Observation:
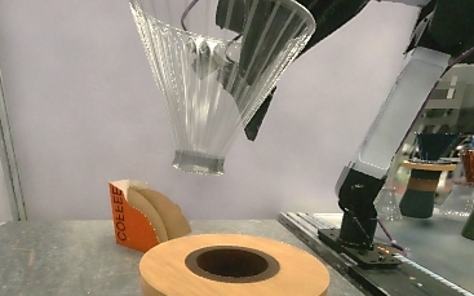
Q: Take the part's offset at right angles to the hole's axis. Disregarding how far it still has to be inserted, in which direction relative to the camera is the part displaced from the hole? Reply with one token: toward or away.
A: away
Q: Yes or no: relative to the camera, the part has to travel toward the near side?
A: Yes
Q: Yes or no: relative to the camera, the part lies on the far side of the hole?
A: Yes
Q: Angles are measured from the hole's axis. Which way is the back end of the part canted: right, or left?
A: It's canted right.
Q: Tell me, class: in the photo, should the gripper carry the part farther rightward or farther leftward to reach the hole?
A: It should carry it farther rightward.
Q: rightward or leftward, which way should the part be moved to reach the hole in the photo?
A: rightward
